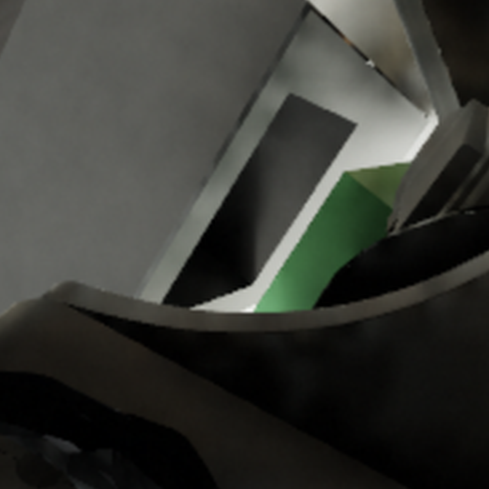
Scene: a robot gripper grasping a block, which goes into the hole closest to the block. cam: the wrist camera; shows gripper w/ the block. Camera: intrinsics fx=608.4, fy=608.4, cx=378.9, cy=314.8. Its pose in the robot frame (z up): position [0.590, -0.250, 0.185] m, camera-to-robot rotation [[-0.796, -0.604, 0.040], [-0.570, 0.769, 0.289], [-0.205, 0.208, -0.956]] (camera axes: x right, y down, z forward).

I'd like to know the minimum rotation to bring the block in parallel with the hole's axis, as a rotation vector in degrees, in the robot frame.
[0, -2, 1]

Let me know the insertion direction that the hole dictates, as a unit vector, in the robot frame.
[1.00, 0.00, 0.00]

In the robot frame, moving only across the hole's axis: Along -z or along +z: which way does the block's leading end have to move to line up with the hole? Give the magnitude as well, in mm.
-z, 3.7 mm

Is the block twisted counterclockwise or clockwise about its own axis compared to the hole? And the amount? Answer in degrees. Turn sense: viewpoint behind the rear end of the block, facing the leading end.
Counterclockwise, 7 degrees

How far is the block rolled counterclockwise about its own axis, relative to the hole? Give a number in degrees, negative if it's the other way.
+7

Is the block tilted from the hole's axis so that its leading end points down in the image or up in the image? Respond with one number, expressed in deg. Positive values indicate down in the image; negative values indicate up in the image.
-2

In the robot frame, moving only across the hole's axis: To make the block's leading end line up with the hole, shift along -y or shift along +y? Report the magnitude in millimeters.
+y, 0.6 mm

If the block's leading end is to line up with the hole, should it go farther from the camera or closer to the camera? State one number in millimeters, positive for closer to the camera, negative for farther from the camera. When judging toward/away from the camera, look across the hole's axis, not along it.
-3.8

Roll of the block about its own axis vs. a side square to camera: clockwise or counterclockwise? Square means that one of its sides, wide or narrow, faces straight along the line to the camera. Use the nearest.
Counterclockwise

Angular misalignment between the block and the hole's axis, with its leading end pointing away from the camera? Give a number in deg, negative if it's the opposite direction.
+1
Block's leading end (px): [322, 256]
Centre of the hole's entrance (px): [266, 211]
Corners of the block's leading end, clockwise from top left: [343, 170], [413, 159], [308, 309], [211, 373]
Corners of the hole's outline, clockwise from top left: [289, 92], [358, 123], [252, 285], [147, 325]
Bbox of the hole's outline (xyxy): [147, 92, 358, 325]
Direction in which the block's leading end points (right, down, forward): [-0.78, -0.63, 0.06]
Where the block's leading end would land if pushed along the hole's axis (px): [259, 209]
